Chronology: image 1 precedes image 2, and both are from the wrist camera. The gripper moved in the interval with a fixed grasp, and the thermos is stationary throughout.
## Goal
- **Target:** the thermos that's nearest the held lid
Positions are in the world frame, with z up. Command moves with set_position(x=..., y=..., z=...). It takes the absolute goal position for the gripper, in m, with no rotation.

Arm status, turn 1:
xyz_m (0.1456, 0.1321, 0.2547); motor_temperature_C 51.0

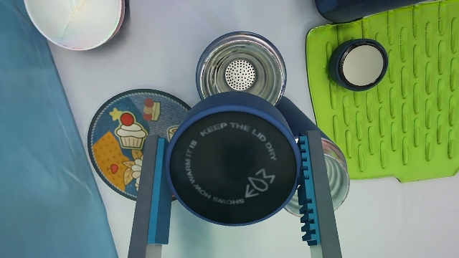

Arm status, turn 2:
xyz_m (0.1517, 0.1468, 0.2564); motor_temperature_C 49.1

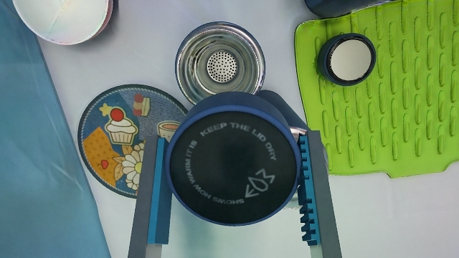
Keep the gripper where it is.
set_position(x=0.1517, y=0.1468, z=0.2564)
